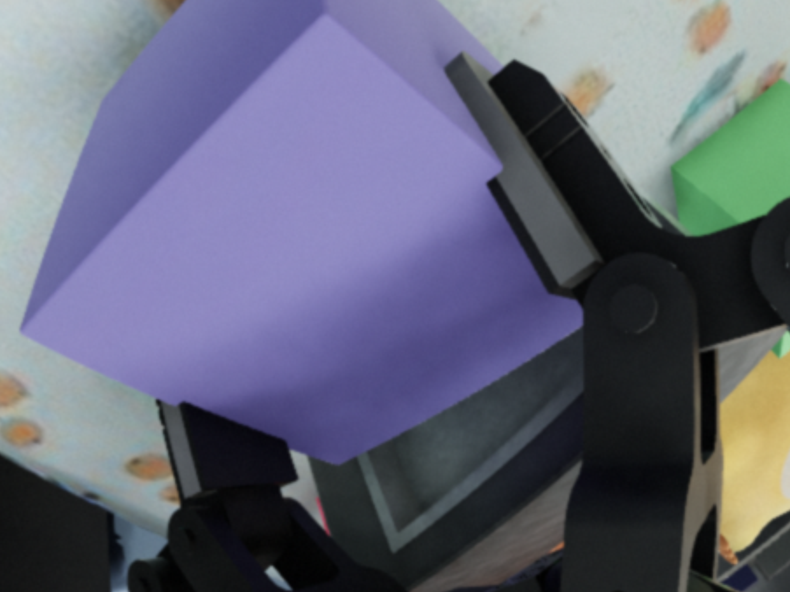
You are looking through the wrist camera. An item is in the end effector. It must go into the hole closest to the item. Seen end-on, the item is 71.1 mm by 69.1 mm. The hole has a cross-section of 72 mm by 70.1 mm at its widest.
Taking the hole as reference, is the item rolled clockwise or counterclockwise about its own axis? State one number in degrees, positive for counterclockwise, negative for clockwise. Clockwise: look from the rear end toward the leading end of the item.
-11.6

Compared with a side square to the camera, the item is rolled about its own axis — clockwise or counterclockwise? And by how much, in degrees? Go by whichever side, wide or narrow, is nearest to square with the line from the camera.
Clockwise, 29.3°

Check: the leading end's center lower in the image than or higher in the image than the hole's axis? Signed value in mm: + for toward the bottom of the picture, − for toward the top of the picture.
-12

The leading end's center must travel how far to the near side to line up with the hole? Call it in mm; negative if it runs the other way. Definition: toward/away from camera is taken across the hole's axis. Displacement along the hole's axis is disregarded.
-2

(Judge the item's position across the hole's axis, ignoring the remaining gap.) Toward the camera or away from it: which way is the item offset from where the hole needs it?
Toward

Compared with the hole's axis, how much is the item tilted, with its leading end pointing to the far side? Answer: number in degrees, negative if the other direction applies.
1.5

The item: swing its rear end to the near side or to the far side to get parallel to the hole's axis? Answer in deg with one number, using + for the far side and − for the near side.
1.5

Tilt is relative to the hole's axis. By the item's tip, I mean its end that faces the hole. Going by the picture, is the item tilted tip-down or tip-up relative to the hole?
tip-down

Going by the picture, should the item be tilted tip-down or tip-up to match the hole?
tip-up
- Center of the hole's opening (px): [444, 322]
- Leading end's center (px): [437, 261]
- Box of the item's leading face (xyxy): [316, 77, 637, 466]
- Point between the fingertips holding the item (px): [317, 221]
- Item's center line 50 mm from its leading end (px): [260, 141]
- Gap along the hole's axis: 11 mm
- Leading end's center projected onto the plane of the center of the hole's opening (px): [468, 275]
